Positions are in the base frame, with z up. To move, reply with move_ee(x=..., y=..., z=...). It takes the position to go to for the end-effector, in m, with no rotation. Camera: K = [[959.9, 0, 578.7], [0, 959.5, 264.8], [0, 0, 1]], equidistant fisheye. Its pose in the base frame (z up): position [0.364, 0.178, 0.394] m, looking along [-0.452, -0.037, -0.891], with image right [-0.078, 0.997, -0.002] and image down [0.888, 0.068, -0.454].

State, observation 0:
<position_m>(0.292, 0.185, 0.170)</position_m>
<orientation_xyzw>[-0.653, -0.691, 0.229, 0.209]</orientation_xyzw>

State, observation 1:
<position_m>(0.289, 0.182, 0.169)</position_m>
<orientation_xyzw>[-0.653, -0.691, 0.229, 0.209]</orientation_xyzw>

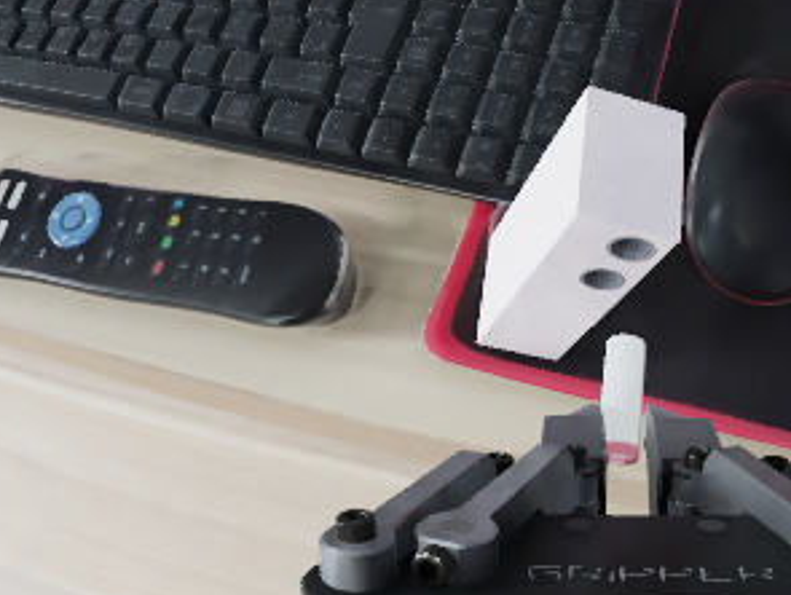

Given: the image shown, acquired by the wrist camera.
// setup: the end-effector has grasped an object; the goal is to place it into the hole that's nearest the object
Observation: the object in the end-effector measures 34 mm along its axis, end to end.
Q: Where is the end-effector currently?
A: (0.289, 0.182, 0.169)
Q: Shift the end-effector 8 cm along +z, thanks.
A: move_ee(x=0.289, y=0.182, z=0.249)
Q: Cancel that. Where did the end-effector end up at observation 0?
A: (0.292, 0.185, 0.170)
